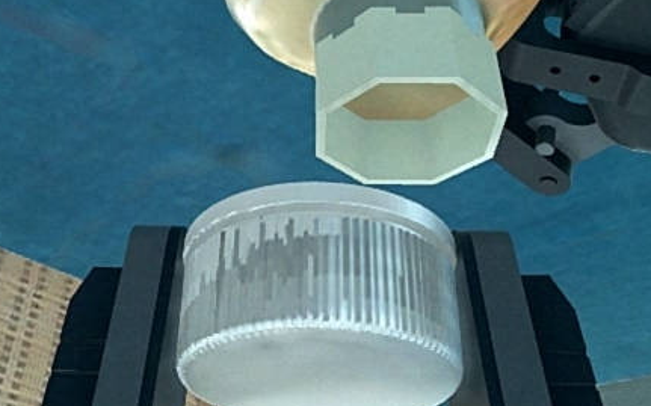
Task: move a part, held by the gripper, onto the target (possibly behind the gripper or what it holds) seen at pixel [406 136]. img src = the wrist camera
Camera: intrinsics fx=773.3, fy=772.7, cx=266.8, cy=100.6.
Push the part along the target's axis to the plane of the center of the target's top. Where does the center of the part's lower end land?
(317, 118)
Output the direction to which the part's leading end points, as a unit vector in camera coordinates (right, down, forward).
[0.04, -0.78, 0.63]
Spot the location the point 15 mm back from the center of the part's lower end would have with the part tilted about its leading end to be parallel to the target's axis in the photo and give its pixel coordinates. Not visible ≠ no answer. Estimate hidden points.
(318, 362)
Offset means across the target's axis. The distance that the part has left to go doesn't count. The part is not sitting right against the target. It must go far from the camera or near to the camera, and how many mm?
Far from the camera, by 5.7 mm.
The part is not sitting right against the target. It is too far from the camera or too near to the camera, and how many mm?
Too near to the camera, by 5.7 mm.
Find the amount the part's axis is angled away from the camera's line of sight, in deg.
62.3 degrees
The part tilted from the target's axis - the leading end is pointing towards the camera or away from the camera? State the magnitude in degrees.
away, 0.7 degrees
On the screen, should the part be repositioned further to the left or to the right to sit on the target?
It should be repositioned further to the right.
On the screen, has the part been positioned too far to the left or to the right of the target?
It has been positioned too far to the left.
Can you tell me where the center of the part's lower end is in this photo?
(318, 253)
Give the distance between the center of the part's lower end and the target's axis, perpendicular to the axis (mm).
14.9 mm
